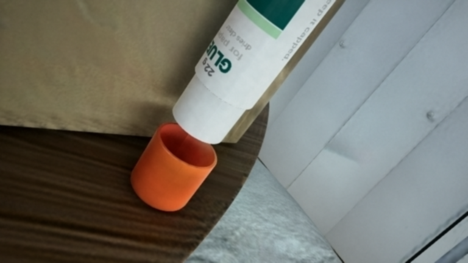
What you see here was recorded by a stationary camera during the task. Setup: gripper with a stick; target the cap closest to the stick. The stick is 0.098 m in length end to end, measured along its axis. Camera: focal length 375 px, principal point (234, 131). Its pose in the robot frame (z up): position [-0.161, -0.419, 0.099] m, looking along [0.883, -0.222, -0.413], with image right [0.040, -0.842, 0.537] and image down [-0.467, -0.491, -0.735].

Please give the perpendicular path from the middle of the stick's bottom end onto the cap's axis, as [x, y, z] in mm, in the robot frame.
[-8.3, -0.2, 0.0]

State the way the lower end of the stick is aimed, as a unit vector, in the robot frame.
[0.01, 0.03, -1.00]

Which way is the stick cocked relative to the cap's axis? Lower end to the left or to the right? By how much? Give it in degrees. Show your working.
Lower end at (198, 123)
50 mm back along its center line: (273, 18)
If it were straight, that would be at (270, 15)
The difference has a component of 4.0 px to the right
At about 2.91 px/mm, that's 4.0 / 2.91 = 1.4 mm
Its tail end leans asin(1.4 / 50) = 2° that way, so its lower end points to the left
=> Left, 2°

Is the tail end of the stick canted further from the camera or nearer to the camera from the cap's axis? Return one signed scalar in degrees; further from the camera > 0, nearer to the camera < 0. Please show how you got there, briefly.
If it were straight, the stick would be seen about 64° from end-on
It's seen about 63° from end-on
Its tail end leans 64 - 63 = 1° nearer to the camera, so its lower end points further from the camera
=> -1

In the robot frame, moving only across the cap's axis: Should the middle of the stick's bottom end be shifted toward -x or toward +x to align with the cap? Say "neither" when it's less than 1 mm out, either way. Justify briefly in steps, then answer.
Move to the right ≈ 1.4 mm, along [-0.15, -0.99, 0.00]
Move further from the camera ≈ -8.2 mm, along [0.99, -0.15, 0.00]
x: 1.4 × -0.15 + -8.2 × 0.99 = -8.3 mm
=> -x

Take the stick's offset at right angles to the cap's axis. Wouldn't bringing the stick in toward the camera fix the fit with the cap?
Yes

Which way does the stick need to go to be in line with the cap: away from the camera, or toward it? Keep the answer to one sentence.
It needs to go toward the camera.

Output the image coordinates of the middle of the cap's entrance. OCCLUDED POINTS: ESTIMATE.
(188, 144)

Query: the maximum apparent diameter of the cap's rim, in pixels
62 px

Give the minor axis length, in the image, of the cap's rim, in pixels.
31 px

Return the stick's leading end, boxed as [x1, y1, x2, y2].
[172, 103, 222, 144]

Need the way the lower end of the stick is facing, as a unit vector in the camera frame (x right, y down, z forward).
[-0.56, 0.72, 0.42]

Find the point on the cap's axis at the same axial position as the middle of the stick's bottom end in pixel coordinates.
(196, 133)

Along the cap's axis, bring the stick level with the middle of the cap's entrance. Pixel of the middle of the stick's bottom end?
(190, 134)
